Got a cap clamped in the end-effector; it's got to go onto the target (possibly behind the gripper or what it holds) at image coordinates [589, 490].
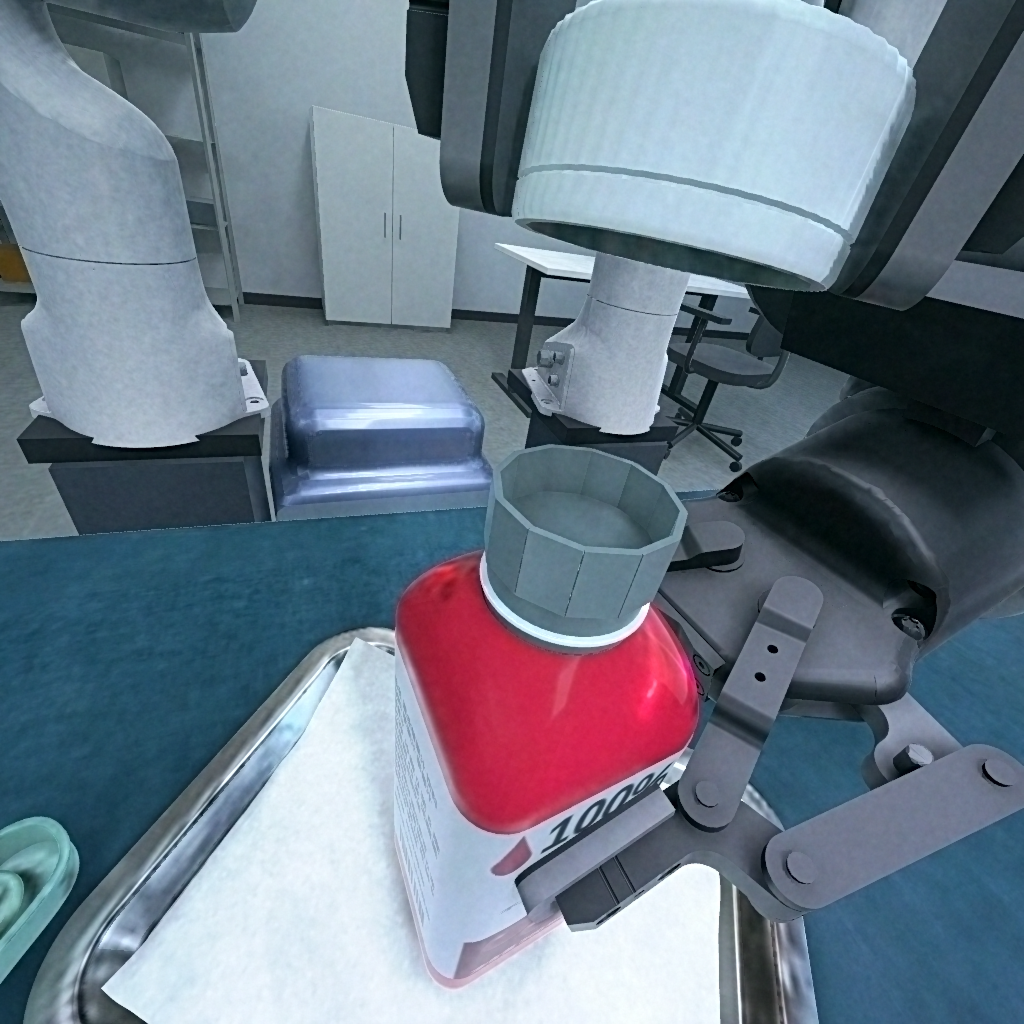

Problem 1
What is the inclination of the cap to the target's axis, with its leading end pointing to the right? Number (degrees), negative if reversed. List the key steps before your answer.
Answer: Leading end at (661, 256)
10 mm back along its center line: (690, 165)
If it were straight, that would be at (689, 163)
The difference has a component of 0.9 px to the right
At about 8.39 px/mm, that's 0.9 / 8.39 = 0.1 mm
Its upper end leans asin(0.1 / 10) = 1° that way, so its leading end points to the left
Final answer: -1
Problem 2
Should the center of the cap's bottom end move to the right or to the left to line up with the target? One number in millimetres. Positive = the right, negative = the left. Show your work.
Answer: Leading end at (661, 256), target at (589, 490)
Gap along the axis ≈ 37.2 mm
Pushed straight on, it lands at (590, 491)
Its miss has a component of 1.0 px to the right
Scale that way ≈ 5.68 px/mm
Offset = 1.0 / 5.68 = 0.2 mm
Final answer: -0.2
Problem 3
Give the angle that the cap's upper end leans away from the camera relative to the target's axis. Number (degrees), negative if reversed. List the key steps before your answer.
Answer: If it were straight, the cap would be seen about 87° from end-on
It's seen about 94° from end-on
Its upper end leans 94 - 87 = 7° further from the camera, so its leading end points nearer to the camera
Final answer: 7
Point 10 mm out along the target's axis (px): (605, 440)
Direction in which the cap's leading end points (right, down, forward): [-0.20, 0.87, 0.45]
